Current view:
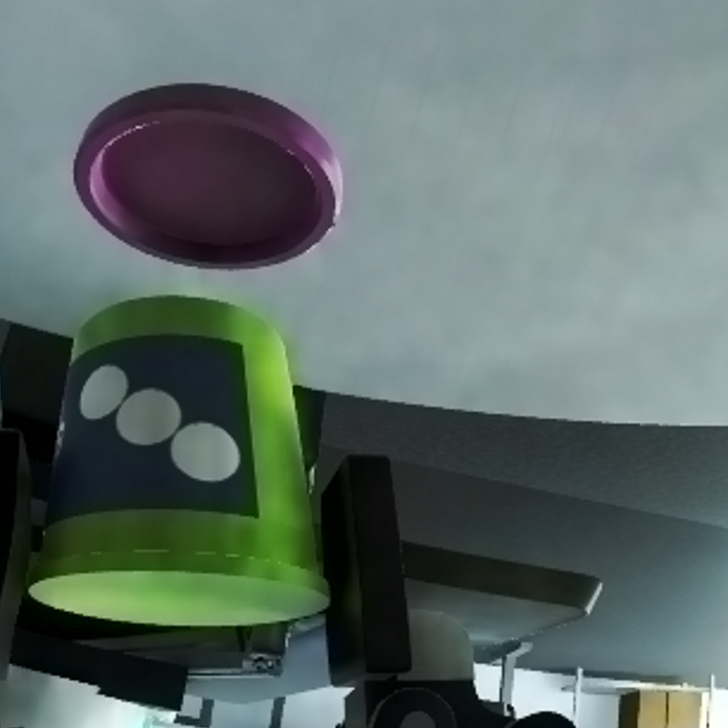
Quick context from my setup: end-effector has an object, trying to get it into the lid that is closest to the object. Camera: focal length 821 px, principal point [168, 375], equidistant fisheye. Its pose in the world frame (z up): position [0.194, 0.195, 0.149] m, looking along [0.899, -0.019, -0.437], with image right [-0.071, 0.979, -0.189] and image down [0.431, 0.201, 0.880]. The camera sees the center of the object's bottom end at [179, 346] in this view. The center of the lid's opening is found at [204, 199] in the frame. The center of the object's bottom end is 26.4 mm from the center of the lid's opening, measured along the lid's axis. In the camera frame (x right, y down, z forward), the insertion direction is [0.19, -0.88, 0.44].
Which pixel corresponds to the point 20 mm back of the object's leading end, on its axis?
[174, 449]
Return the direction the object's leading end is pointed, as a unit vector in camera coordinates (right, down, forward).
[0.04, -0.89, 0.45]
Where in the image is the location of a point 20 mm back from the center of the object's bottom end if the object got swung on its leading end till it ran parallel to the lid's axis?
[157, 448]
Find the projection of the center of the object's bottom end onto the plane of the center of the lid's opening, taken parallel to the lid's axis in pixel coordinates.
[203, 230]
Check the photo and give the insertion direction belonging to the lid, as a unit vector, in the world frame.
[0.00, 0.00, -1.00]
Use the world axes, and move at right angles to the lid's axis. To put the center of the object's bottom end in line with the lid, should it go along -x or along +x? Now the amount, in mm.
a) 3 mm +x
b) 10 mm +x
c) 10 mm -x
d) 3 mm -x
c
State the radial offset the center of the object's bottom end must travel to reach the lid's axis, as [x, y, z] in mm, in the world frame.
[-9.5, -0.9, 0.0]
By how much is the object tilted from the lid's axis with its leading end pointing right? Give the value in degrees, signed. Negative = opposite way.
-8
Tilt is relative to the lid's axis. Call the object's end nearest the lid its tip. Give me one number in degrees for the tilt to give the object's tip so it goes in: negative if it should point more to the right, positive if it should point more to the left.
-8°
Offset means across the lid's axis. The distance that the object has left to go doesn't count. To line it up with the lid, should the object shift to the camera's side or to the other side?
the camera's side
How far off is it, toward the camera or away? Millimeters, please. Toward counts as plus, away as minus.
-9 mm
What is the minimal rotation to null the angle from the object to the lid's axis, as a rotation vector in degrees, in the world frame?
[8, 1, 0]
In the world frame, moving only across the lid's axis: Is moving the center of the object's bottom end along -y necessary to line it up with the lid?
Yes
